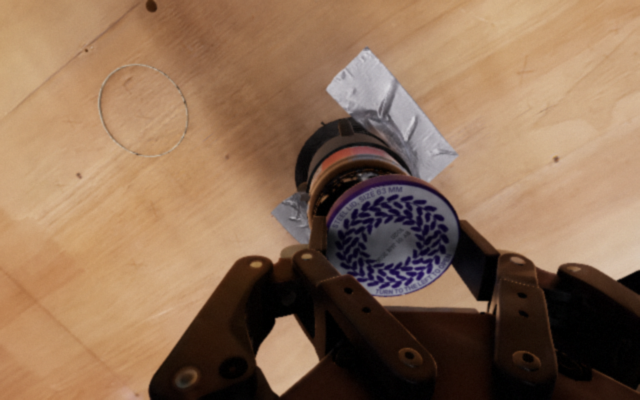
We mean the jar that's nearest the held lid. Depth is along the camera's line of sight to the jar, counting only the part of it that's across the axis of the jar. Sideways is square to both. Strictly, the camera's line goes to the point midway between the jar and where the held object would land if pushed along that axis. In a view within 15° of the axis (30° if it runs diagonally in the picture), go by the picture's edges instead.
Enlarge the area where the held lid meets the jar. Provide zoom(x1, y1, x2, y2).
zoom(280, 90, 560, 370)
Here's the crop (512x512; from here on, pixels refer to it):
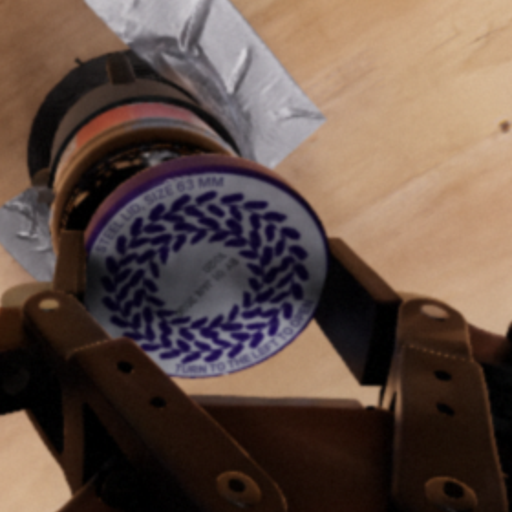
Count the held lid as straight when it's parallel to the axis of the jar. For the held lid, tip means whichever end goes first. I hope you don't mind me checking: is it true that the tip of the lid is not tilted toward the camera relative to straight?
No
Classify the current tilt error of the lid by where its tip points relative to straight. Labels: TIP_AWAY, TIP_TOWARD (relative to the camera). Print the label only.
TIP_TOWARD
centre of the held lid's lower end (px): (197, 263)
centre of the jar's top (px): (165, 258)
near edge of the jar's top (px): (128, 164)
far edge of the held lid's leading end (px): (230, 349)
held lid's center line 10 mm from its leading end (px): (204, 284)
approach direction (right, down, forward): [0.03, -0.29, 0.96]
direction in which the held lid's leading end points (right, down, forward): [0.01, -0.44, 0.90]
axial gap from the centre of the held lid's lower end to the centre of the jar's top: 5.3 mm
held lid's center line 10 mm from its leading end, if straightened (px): (203, 278)
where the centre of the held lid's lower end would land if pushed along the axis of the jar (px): (193, 256)
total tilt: 9°
